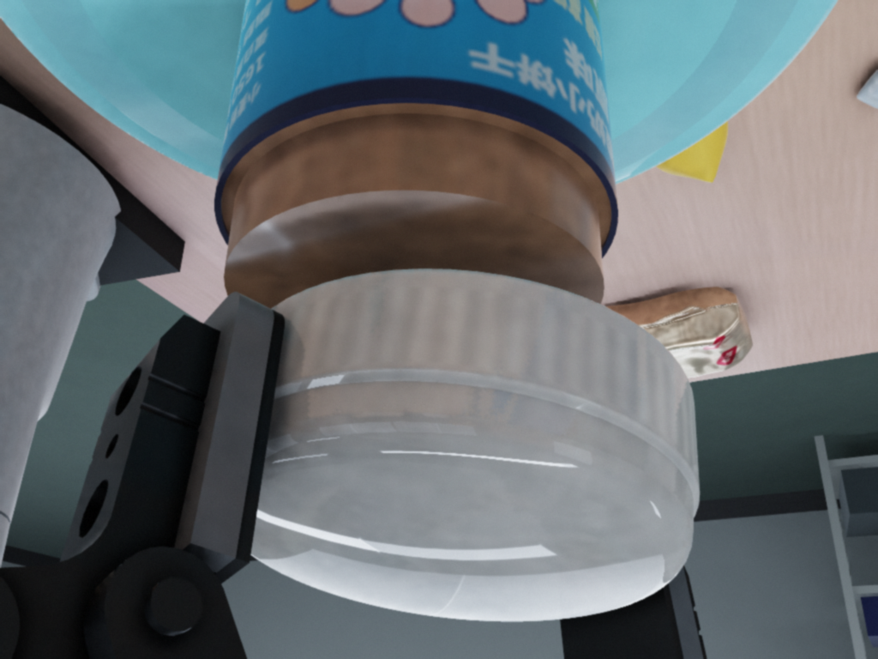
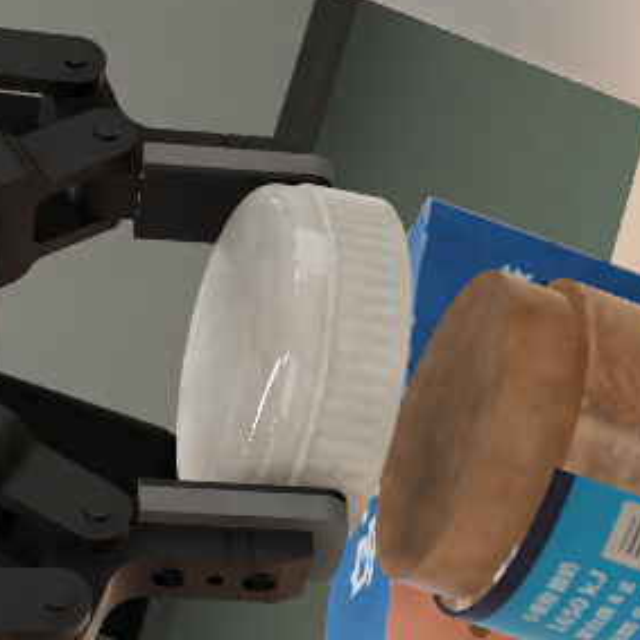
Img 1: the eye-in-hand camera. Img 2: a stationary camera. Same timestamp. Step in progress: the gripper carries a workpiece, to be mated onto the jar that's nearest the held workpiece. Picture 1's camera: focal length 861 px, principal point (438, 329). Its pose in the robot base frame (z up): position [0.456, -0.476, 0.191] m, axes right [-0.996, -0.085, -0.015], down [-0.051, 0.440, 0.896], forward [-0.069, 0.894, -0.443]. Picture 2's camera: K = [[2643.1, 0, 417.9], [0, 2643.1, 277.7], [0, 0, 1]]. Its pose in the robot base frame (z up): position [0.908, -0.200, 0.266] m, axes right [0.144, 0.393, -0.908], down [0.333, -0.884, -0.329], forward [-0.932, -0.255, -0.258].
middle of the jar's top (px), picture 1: (414, 300)
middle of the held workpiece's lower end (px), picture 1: (461, 406)
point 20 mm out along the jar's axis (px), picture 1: (411, 413)
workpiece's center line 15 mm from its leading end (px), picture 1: (451, 495)
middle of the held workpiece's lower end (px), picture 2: (346, 378)
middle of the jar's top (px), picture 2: (441, 422)
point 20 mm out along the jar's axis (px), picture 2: (344, 389)
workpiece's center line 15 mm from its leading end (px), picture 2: (271, 365)
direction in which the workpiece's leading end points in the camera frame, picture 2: [0.93, 0.18, 0.32]
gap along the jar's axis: 0.0185 m
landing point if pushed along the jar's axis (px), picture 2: (434, 409)
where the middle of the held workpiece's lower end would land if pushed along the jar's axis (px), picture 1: (461, 301)
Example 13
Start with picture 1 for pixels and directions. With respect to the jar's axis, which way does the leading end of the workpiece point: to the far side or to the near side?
far side
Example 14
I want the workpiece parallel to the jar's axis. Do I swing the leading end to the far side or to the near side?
near side
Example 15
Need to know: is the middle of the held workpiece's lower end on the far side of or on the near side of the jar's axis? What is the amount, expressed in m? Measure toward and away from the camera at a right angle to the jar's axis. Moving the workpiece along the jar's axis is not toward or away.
0.0002 m to the far side
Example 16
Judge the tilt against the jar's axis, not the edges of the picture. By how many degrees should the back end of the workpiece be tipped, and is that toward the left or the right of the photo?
6°, toward the right.
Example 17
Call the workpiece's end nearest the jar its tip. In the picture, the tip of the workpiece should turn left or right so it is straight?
left
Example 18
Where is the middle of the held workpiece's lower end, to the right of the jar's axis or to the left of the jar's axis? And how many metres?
0.0078 m right
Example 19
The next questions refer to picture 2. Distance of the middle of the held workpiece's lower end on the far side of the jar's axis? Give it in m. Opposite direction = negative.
+0.0075
